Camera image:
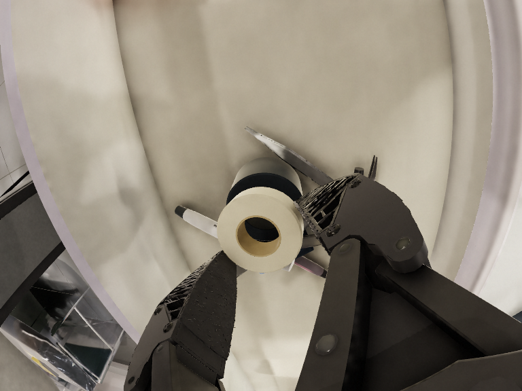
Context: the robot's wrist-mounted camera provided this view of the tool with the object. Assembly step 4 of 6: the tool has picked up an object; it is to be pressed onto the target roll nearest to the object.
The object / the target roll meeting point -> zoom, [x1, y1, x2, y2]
[170, 100, 350, 280]
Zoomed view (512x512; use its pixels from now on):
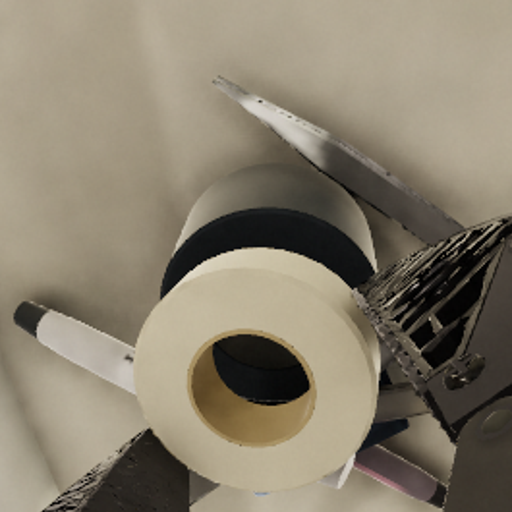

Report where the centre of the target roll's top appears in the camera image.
[269, 314]

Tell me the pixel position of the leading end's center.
[265, 356]

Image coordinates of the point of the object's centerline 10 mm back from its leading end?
[256, 376]

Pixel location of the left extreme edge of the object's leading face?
[157, 337]

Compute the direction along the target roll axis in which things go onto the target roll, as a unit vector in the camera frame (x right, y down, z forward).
[0.07, -0.45, 0.89]

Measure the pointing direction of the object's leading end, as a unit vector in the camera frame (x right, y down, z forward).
[0.19, -0.28, 0.94]

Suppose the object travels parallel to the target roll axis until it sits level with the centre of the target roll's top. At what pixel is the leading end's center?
[272, 302]

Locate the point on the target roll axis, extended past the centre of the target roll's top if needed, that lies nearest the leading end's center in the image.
[263, 370]

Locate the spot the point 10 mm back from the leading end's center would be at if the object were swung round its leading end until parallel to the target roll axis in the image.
[262, 384]

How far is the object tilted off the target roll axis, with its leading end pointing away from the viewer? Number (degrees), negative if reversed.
9

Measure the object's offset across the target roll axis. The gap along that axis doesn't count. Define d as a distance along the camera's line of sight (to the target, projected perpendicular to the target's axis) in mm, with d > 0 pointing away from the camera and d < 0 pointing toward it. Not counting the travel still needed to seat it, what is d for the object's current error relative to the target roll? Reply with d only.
-3.5

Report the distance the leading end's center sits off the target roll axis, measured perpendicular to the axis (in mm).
3.5 mm
